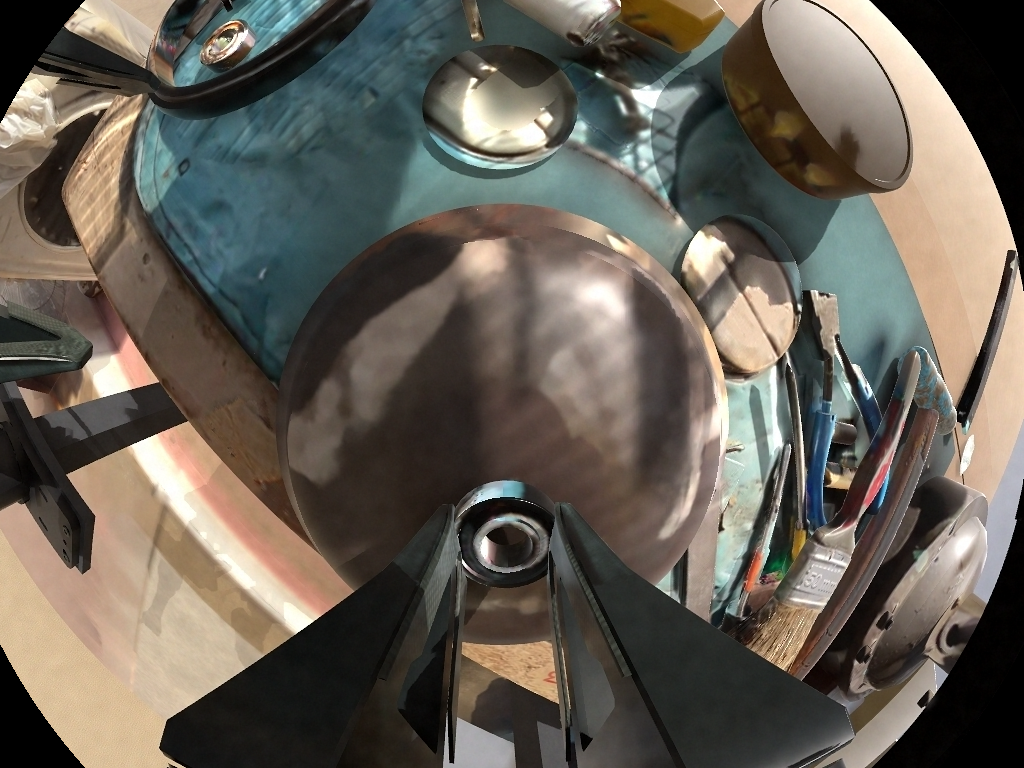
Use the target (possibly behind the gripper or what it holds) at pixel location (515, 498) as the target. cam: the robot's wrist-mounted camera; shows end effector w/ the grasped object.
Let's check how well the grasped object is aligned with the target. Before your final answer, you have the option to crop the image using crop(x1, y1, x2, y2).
crop(290, 270, 710, 690)
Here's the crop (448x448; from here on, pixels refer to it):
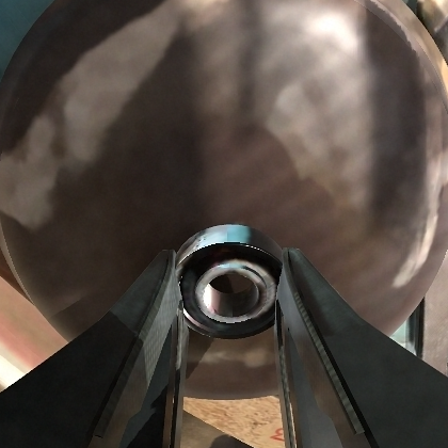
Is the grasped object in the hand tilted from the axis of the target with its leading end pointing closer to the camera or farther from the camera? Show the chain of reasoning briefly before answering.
If it were straight, the grasped object would be seen about 31° from end-on
It's seen about 34° from end-on
Its rear end leans 34 - 31 = 3° farther from the camera, so its leading end points closer to the camera
Final answer: closer
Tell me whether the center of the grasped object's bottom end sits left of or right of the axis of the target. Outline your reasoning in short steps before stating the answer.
Leading end at [230, 273], target at [240, 243]
Gap along the axis ≈ 18.3 mm
Pushed straight on, it lands at [227, 241]
Its miss has a component of 12.2 px left
Scale that way ≈ 3.56 px/mm
Offset = 12.2 / 3.56 = 3.4 mm
Final answer: left
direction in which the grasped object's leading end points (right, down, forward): [-0.03, -0.23, 0.97]
